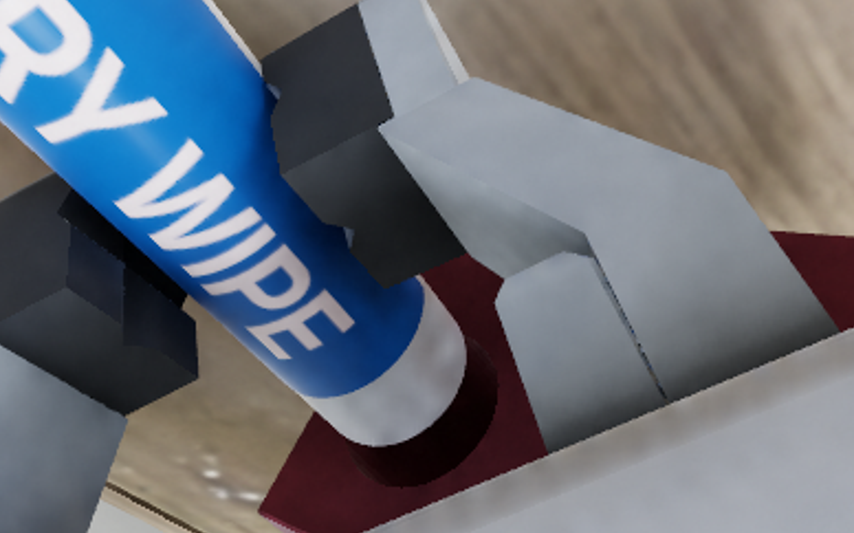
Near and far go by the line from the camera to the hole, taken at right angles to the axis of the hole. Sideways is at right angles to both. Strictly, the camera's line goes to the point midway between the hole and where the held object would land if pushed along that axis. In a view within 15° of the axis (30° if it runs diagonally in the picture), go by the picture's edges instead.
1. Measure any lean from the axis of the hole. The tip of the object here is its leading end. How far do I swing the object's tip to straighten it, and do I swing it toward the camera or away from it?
4°, toward the camera
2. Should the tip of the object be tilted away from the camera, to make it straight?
No
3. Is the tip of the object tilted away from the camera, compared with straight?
Yes
